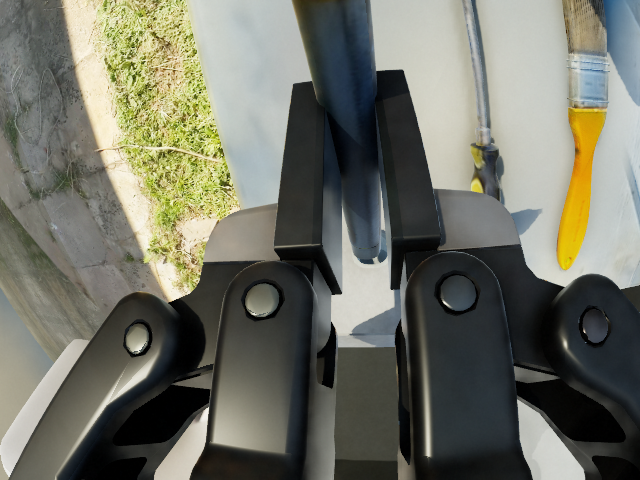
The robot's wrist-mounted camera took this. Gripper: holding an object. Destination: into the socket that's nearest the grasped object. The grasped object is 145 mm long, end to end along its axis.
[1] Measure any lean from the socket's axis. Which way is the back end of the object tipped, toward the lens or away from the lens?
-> Toward the lens

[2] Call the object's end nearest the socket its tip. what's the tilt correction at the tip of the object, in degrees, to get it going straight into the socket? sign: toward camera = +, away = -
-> +3°

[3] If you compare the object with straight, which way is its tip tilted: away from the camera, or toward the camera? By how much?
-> Away from the camera, 3 degrees

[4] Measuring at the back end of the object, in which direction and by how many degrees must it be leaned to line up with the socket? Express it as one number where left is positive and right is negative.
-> +3°

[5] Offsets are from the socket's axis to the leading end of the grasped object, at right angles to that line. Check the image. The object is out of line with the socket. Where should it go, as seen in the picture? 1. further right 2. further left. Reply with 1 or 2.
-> 1
